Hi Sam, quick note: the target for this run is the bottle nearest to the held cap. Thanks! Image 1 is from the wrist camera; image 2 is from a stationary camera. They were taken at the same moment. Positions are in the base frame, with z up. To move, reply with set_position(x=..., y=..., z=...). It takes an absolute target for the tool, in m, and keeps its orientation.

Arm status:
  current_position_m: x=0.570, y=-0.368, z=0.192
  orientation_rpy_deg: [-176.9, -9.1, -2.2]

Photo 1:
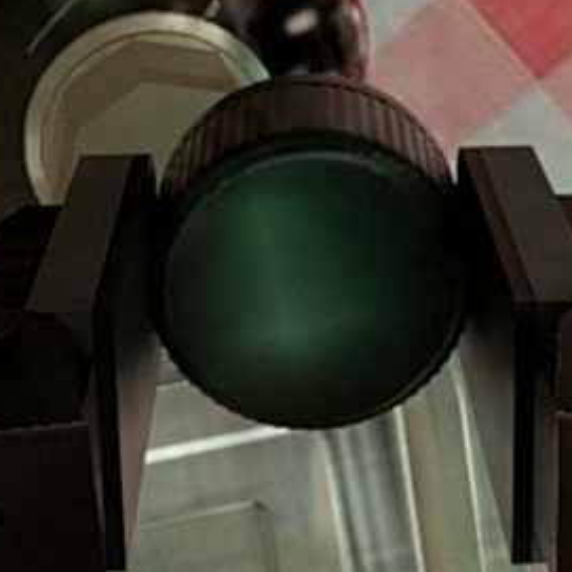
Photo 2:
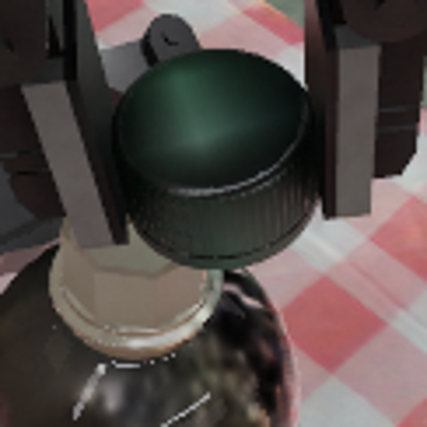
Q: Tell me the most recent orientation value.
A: [-176.9, -9.1, -2.2]
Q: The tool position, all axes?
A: x=0.570, y=-0.368, z=0.192
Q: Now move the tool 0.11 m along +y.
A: set_position(x=0.570, y=-0.258, z=0.192)
